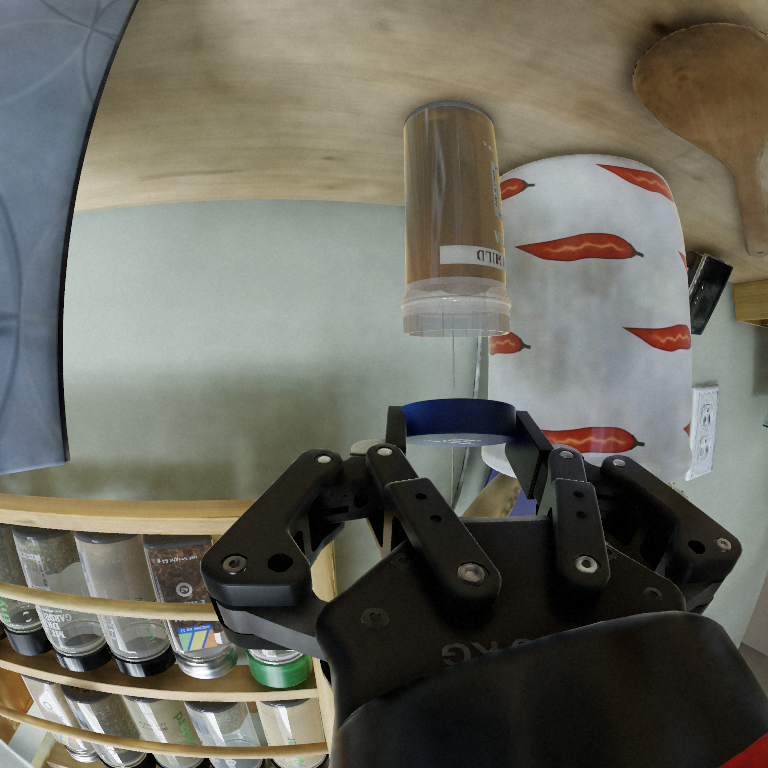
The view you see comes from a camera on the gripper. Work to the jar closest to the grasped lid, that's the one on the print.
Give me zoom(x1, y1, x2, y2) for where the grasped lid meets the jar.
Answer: zoom(380, 320, 580, 520)
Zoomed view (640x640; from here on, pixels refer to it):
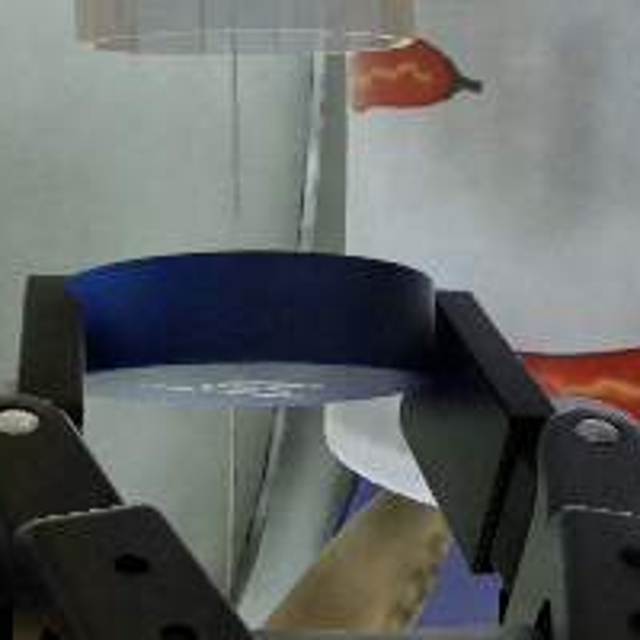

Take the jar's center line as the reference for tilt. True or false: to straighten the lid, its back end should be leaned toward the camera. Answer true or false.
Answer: false

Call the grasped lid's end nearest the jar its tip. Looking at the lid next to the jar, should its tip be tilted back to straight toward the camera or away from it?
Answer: Its tip should be tilted back toward the camera.

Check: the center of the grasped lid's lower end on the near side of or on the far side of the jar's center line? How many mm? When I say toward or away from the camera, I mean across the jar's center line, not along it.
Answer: Unclear from this view: somewhere between 5.0 mm to the near side and 18.0 mm to the far side. A closer look or another angle would help.
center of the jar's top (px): (244, 44)
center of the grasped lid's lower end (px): (247, 291)
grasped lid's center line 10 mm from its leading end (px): (247, 366)
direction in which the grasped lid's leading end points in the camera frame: [0.03, -0.97, 0.26]
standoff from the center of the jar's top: 32.6 mm
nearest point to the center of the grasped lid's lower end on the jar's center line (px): (245, 294)
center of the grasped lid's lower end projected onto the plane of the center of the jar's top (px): (245, 46)
